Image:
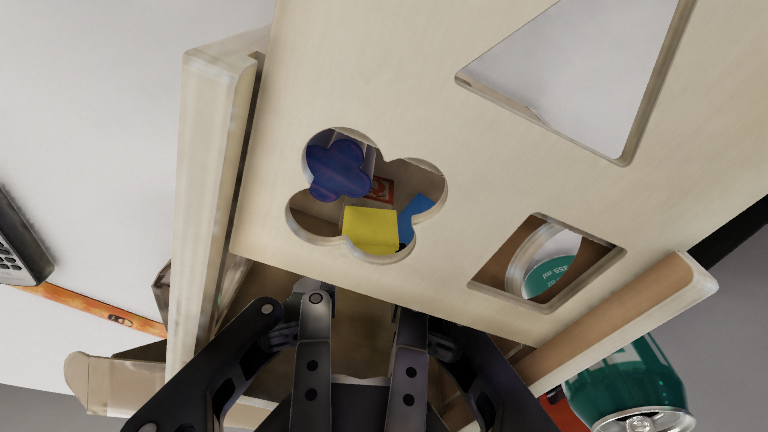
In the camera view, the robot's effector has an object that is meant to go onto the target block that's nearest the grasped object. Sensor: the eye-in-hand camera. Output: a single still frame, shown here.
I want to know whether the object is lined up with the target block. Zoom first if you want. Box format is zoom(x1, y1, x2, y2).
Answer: zoom(290, 170, 410, 290)
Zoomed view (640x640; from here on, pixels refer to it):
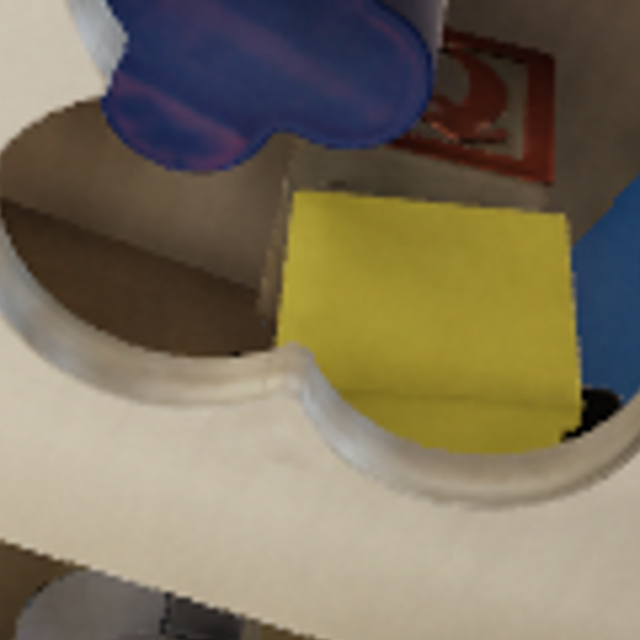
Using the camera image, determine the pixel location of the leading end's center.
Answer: (416, 302)
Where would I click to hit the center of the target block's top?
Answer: (398, 257)
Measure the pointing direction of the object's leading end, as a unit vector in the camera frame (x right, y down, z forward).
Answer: [-0.02, -0.64, 0.77]
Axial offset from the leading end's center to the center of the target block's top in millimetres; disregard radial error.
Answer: 8.4 mm
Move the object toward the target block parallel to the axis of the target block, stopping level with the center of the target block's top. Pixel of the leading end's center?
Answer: (422, 258)
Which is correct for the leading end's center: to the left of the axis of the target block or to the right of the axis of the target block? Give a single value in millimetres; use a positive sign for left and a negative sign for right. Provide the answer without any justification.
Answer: -2.8
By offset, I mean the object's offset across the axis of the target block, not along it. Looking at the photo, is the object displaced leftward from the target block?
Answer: No
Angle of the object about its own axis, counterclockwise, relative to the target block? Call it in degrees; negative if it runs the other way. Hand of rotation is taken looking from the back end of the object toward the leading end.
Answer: 7
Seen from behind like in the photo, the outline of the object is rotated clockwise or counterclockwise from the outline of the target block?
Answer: counterclockwise
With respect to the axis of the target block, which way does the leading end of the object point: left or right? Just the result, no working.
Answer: left
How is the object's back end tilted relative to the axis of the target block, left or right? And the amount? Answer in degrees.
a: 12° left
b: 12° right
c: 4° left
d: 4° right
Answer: d
